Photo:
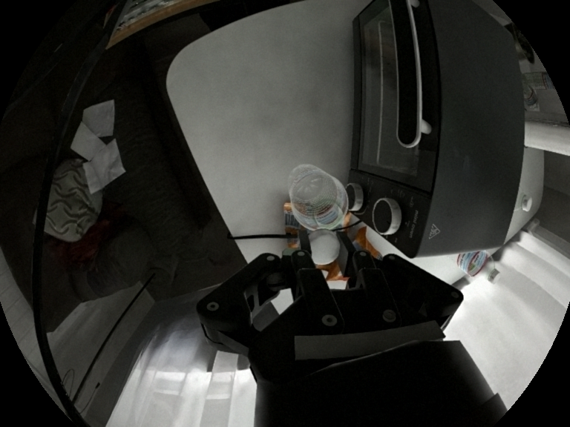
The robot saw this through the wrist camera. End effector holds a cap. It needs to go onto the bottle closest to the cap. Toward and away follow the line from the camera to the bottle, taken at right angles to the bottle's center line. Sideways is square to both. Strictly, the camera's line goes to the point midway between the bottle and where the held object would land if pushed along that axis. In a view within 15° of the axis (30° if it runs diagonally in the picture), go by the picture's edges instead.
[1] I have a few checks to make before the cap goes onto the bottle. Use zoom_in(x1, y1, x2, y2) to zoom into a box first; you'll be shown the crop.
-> zoom_in(270, 180, 370, 280)
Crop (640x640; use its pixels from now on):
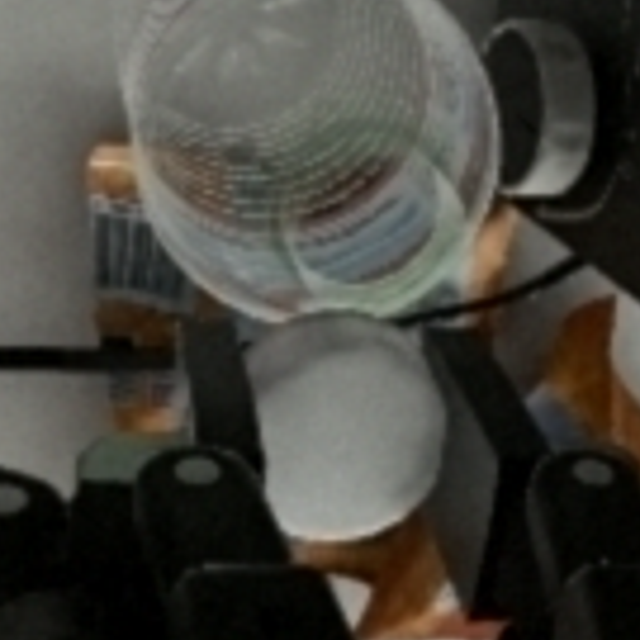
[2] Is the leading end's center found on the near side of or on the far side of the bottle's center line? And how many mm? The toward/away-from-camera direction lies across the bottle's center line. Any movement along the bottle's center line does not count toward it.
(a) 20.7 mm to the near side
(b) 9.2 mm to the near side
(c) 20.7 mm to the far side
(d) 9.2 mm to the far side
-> d
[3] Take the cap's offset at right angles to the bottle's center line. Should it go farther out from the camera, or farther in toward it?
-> Farther in toward the camera, 9.2 mm.
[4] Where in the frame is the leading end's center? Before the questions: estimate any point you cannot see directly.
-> [327, 407]
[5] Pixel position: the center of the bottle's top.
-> [365, 214]
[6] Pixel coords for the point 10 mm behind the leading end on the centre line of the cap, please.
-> [340, 446]
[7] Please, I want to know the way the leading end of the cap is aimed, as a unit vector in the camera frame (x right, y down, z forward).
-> [0.00, -0.34, 0.94]
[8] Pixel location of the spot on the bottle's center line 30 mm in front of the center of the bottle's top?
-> [416, 295]
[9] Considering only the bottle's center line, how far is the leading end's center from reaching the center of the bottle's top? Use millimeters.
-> 28.6 mm
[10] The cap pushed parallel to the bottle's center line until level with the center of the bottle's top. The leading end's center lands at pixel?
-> [292, 317]
